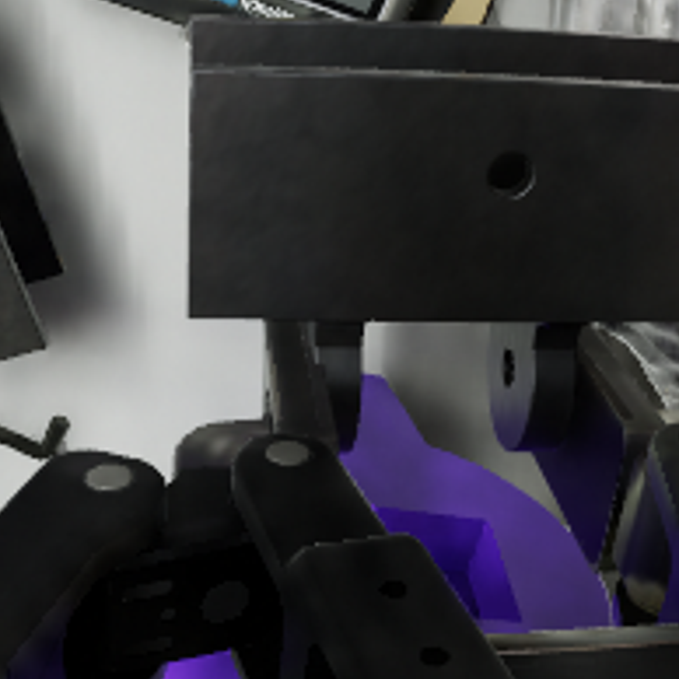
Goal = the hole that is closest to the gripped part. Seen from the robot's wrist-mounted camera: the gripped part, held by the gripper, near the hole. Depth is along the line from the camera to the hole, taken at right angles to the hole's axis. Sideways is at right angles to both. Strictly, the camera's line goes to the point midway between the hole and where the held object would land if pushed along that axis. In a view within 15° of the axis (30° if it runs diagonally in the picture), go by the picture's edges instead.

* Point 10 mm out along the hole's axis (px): (412,505)
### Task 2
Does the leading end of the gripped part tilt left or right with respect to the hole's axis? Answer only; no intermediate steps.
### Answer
Right
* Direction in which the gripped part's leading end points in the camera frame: [-0.02, 0.93, 0.38]
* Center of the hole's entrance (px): (394,556)
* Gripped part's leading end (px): (421,440)
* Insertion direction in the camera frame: [-0.18, 0.90, 0.40]
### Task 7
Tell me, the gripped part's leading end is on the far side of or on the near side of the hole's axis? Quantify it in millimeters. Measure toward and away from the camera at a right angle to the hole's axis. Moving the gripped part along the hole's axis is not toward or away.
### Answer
0.0 mm
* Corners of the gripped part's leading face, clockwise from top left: (295,420), (528,419), (548,460), (302,462)
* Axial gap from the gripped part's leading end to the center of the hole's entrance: 21.2 mm
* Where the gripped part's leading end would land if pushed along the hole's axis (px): (381,552)
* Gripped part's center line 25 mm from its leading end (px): (440,284)
